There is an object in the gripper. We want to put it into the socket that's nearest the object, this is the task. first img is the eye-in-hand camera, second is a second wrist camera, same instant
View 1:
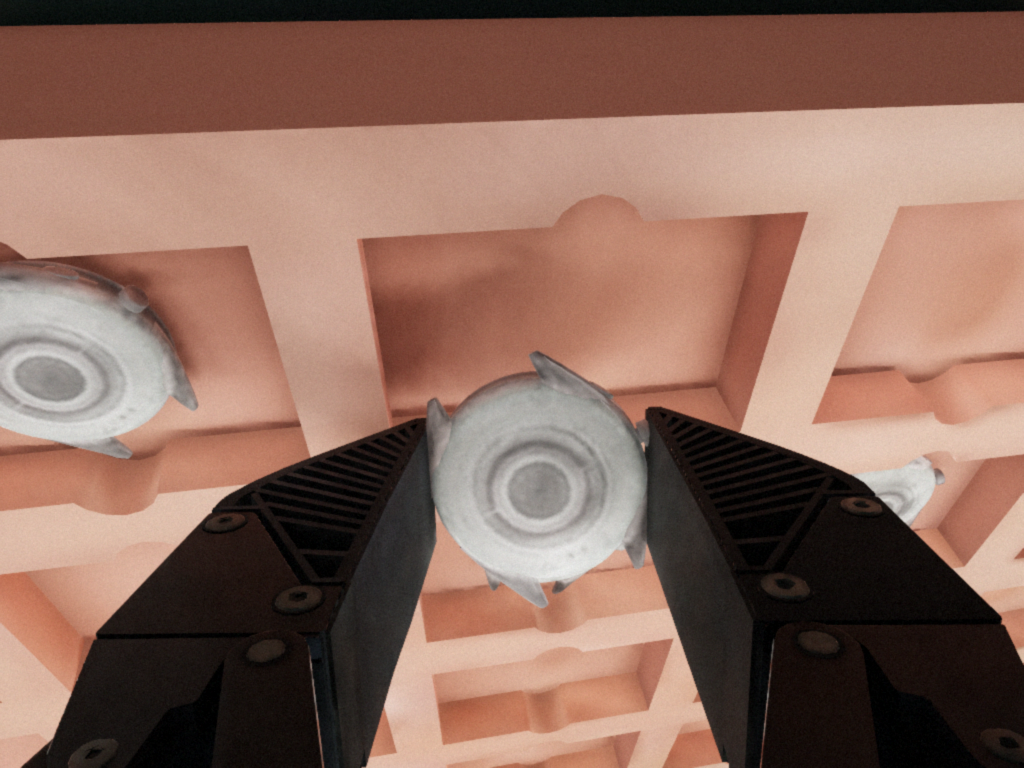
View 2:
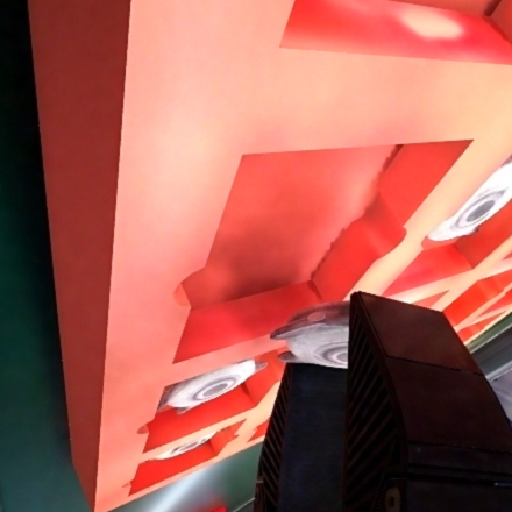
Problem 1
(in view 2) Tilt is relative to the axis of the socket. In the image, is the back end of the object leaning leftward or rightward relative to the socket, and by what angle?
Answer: Leftward, 28°

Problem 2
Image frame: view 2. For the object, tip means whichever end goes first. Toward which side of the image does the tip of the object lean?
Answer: Right

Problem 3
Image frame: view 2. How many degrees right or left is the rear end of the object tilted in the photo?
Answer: 28° left.

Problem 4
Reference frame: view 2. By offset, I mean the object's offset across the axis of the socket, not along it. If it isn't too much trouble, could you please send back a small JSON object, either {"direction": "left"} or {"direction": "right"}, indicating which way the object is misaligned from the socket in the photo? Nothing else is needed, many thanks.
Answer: {"direction": "right"}

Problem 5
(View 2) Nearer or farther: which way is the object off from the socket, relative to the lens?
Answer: Farther

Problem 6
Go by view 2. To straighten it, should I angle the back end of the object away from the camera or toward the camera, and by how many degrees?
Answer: Away from the camera, 7 degrees
